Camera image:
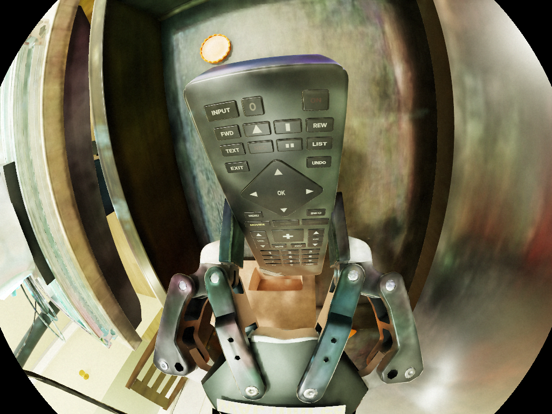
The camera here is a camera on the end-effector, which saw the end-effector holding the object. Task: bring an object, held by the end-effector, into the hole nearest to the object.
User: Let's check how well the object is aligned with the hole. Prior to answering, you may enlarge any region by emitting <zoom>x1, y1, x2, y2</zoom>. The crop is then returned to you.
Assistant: <zoom>130, 10, 470, 350</zoom>
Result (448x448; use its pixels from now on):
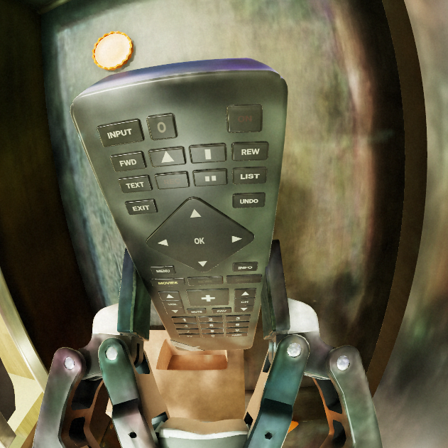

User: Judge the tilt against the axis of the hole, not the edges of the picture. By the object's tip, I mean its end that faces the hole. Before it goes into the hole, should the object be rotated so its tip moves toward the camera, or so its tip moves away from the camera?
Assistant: It should be rotated so its tip moves toward the camera.

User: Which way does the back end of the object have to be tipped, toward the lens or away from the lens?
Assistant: Away from the lens

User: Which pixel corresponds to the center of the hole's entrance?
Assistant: (192, 353)

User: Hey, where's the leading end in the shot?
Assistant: (213, 333)

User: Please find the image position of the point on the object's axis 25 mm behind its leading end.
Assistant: (211, 317)

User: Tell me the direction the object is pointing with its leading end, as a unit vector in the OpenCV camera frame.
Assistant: [0.12, 0.61, 0.78]

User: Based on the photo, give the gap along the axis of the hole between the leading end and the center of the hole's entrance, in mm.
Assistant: 24

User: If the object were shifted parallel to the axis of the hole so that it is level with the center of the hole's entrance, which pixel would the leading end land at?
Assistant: (216, 350)

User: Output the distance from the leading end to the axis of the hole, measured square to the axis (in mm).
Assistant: 18
